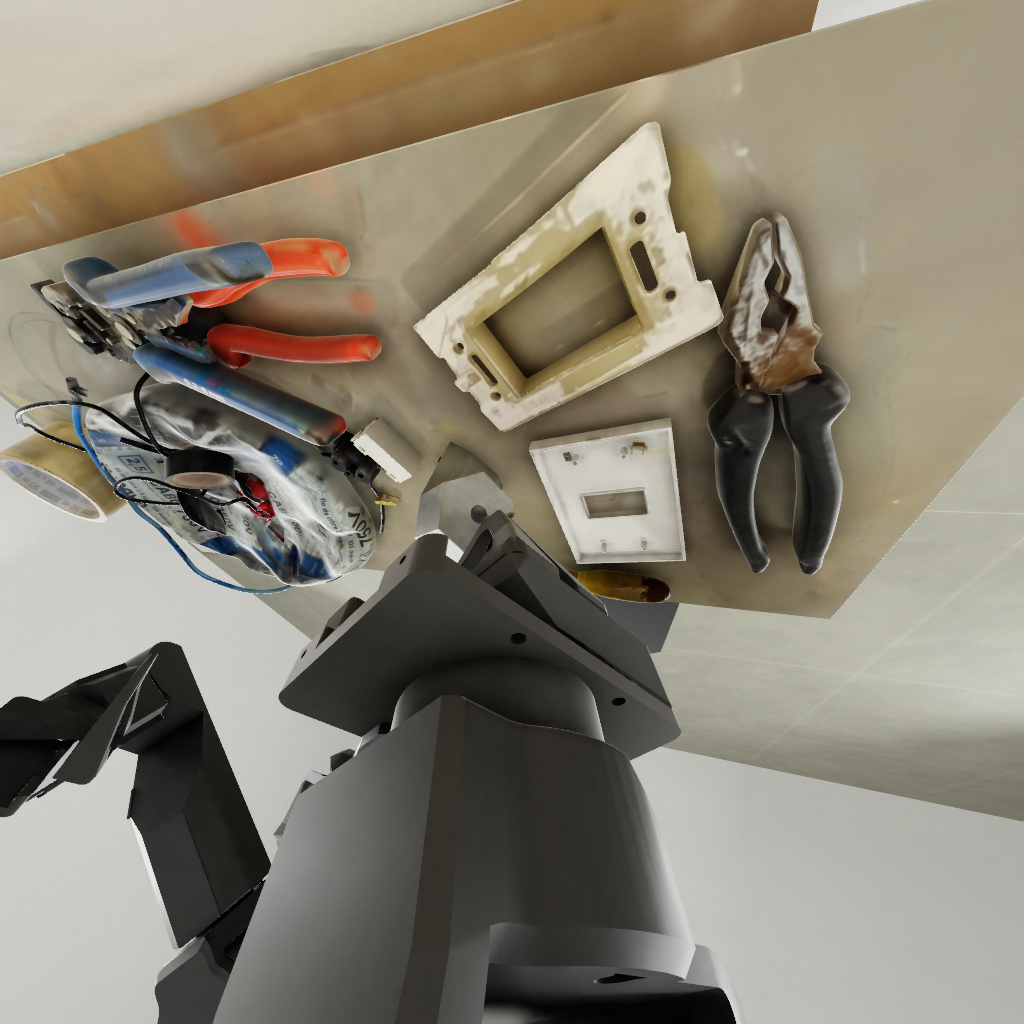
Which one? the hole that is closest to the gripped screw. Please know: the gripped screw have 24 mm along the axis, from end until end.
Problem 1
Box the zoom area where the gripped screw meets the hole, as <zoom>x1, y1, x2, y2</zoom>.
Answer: <zoom>450, 480, 550, 580</zoom>
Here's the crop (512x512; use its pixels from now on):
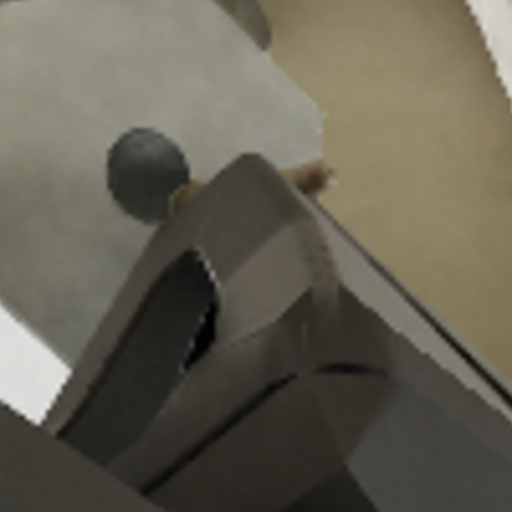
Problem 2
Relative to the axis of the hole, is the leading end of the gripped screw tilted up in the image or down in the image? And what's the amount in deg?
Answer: 1° up
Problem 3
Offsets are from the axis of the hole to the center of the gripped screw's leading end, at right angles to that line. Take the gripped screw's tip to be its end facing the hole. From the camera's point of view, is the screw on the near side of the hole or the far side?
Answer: The near side.
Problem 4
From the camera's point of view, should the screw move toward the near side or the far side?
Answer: Toward the far side.
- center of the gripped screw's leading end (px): (190, 214)
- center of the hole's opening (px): (148, 175)
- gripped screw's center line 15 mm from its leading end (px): (271, 190)
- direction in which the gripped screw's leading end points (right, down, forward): [-0.59, 0.18, 0.79]
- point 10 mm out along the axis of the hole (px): (197, 157)
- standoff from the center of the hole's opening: 9.4 mm
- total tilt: 1°
